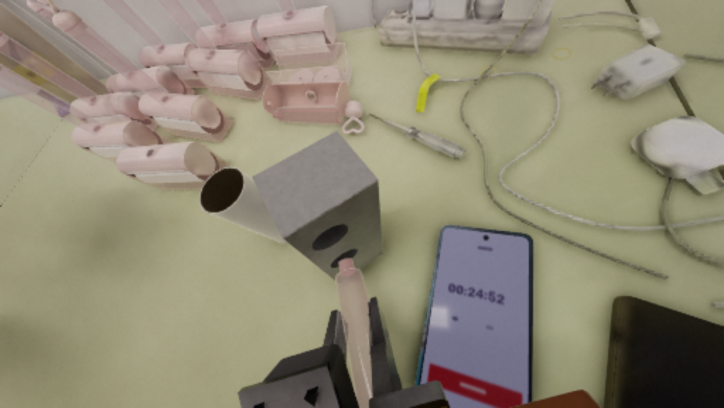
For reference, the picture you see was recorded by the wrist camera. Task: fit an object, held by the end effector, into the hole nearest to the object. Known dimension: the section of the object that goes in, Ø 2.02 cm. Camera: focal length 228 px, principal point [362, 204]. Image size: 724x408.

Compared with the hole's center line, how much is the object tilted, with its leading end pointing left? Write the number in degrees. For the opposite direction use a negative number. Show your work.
Leading end at [345, 261]
50 mm back along its center line: [361, 335]
If it were straight, that would be at [384, 324]
The difference has a component of 25.2 px left
At about 1.61 px/mm, that's 25.2 / 1.61 = 15.7 mm
Its back end leans asin(15.7 / 50) = 18° that way, so its leading end points right
=> -18
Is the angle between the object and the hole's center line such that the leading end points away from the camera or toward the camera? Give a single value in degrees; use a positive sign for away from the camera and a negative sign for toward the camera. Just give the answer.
+5
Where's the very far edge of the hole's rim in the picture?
[346, 262]
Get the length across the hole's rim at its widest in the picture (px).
32 px
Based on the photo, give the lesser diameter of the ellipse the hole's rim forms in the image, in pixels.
9 px
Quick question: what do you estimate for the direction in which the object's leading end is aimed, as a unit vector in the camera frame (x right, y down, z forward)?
[-0.24, -0.80, 0.54]
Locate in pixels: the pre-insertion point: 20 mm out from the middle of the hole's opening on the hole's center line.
[358, 281]
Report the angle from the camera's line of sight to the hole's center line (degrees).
73 degrees
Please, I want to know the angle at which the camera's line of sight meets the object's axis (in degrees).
70 degrees
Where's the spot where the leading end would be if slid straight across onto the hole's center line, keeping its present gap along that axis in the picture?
[346, 261]
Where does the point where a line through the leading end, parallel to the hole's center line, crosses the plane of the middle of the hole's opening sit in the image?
[343, 258]
